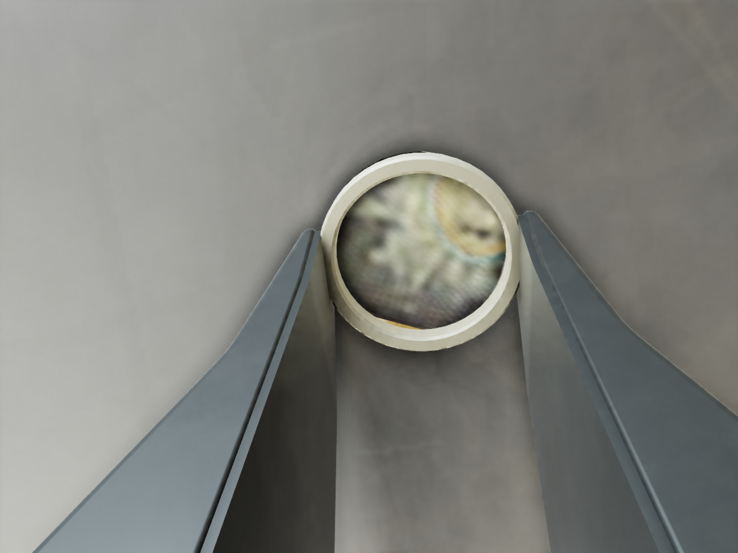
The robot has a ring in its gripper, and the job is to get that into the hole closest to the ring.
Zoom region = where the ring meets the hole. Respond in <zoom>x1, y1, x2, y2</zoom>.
<zoom>220, 0, 600, 380</zoom>
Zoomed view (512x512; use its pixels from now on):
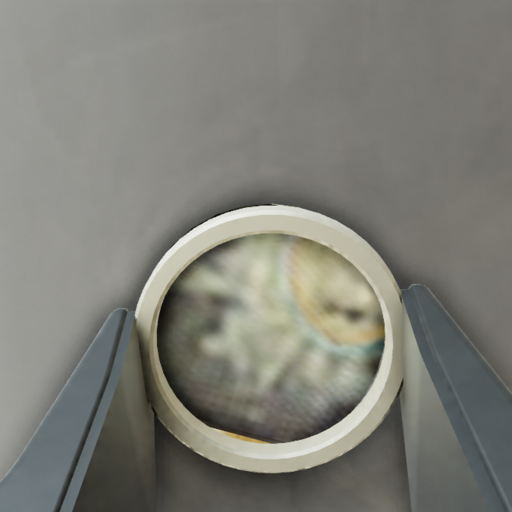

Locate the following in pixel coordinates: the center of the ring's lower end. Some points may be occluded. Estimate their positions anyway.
(269, 340)

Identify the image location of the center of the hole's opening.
(265, 335)

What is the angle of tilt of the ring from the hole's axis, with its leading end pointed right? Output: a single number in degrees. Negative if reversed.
10

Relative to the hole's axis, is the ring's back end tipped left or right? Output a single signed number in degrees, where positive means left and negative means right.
10

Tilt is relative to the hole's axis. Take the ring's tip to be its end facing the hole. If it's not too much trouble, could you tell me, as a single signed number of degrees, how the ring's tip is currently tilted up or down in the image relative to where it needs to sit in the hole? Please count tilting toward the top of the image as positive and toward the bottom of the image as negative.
+10°

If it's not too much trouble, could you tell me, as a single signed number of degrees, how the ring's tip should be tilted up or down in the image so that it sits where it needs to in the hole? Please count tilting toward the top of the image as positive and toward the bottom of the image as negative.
-10°

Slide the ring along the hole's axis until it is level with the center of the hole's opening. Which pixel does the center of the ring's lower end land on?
(262, 334)

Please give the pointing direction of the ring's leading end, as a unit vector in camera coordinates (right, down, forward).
[0.08, -0.36, 0.93]

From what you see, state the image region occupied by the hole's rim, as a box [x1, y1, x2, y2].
[136, 203, 391, 459]
